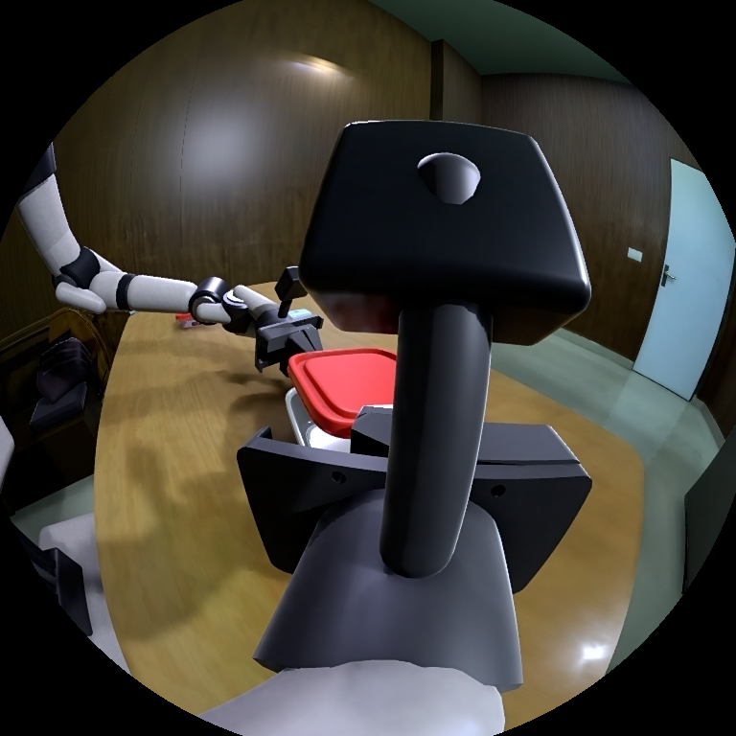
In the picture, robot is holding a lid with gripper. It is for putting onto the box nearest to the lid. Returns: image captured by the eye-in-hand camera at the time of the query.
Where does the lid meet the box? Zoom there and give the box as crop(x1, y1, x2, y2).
crop(240, 310, 540, 610)
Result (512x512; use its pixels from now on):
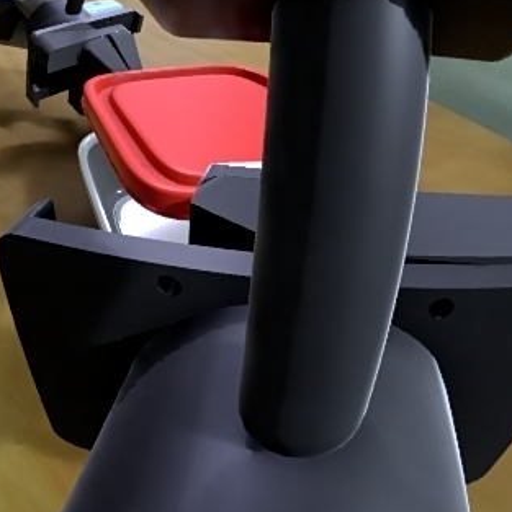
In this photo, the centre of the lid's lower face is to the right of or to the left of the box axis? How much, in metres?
0.0070 m right
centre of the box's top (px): (198, 184)
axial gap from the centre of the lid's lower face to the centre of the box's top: 0.0402 m
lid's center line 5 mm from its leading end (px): (215, 114)
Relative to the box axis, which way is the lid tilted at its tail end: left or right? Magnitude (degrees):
1 degree left
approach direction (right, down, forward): [-0.06, 0.87, 0.49]
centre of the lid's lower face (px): (215, 123)
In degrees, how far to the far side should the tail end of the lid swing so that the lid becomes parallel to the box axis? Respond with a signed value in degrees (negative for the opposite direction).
-10
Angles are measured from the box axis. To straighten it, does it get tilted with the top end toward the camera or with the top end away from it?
Top toward
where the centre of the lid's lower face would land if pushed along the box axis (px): (210, 184)
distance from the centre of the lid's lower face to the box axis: 0.0071 m
